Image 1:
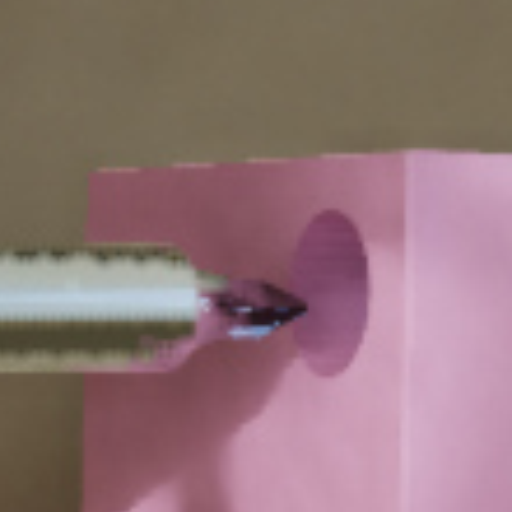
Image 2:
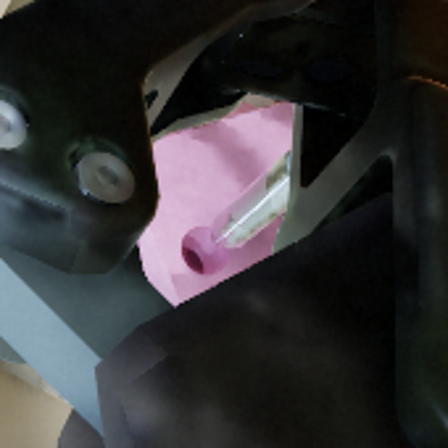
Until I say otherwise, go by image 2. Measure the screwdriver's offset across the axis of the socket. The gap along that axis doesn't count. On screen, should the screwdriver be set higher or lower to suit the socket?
lower
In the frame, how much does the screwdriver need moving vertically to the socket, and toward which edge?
2.2 mm, toward the bottom edge
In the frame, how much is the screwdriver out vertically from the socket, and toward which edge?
2.2 mm, toward the top edge
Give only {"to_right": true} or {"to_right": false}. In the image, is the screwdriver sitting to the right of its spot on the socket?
{"to_right": true}
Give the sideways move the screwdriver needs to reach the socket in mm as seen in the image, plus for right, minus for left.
-2.1 mm
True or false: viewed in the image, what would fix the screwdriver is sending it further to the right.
False
